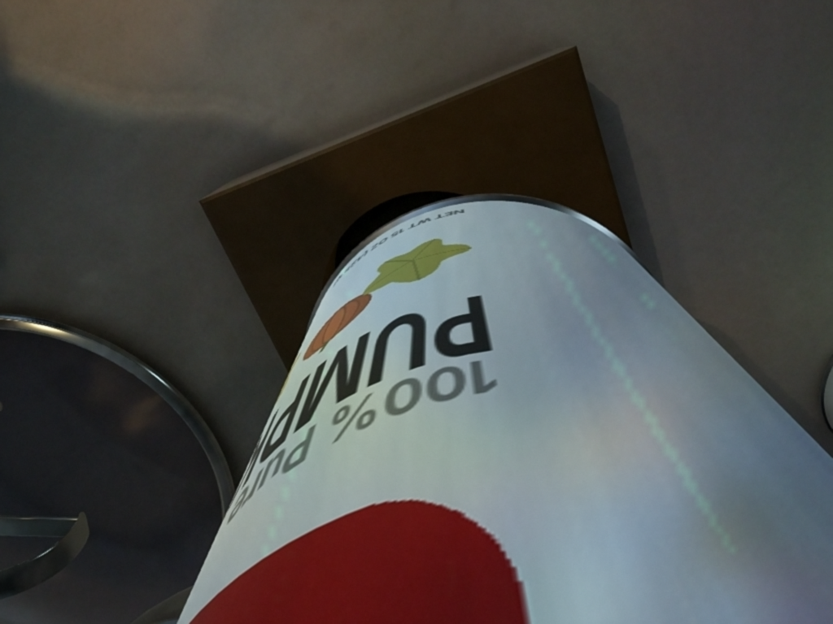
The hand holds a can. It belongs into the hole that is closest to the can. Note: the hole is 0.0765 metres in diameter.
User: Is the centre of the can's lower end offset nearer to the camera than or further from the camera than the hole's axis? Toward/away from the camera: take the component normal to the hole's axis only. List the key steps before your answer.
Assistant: Leading end at [486, 374], hole at [432, 301]
Gap along the axis ≈ 86.8 mm
Pushed straight in, it lands at [461, 255]
Its miss has a component of 42.3 px nearer to the camera
Scale that way ≈ 2.78 px/mm
Offset = 42.3 / 2.78 = 15.2 mm
So: nearer

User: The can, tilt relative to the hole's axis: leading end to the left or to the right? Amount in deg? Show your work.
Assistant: Leading end at [486, 374]
50 mm back along its center line: [516, 550]
If it were straight, that would be at [521, 546]
The difference has a component of 5.4 px to the left
At about 7.53 px/mm, that's 5.4 / 7.53 = 0.7 mm
Its tail end leans asin(0.7 / 50) = 1° that way, so its leading end points to the right
So: 1° right

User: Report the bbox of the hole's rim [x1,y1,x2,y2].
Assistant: [322, 191, 543, 397]

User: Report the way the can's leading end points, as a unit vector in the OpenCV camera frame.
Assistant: [0.02, -0.38, 0.92]

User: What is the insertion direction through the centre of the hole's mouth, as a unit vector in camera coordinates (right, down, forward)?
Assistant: [0.01, -0.37, 0.93]

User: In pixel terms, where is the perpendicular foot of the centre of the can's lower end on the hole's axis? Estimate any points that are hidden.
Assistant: [437, 442]

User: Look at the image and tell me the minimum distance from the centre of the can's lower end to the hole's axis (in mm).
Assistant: 19.3
